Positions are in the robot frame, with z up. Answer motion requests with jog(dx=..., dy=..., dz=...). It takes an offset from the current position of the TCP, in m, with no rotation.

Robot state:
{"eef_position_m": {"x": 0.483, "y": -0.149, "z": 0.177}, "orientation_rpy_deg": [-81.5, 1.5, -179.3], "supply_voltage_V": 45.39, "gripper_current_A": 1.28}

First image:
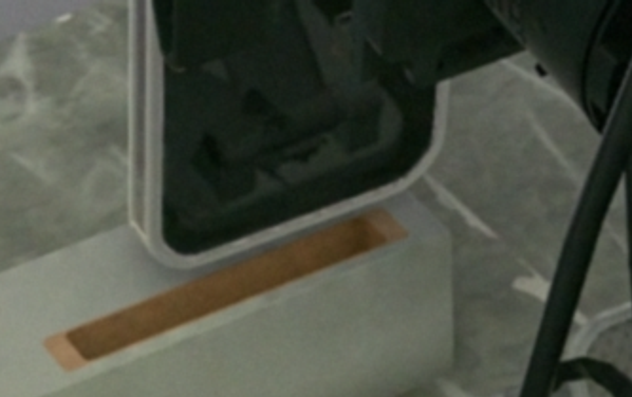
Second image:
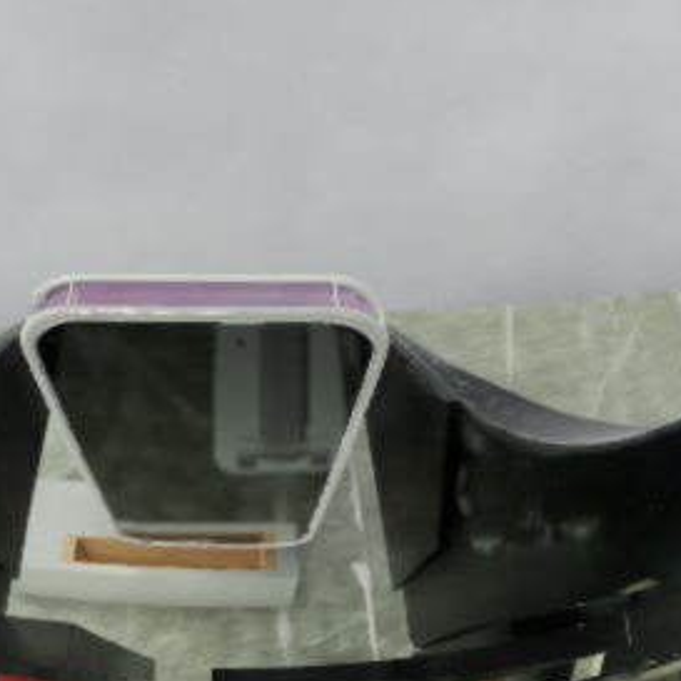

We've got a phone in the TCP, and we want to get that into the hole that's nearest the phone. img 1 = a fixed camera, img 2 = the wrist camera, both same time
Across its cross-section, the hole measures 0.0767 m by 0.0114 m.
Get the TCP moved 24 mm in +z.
jog(dx=0.000, dy=0.000, dz=0.024)

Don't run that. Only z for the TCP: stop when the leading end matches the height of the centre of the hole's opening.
jog(dx=0.000, dy=0.000, dz=-0.008)
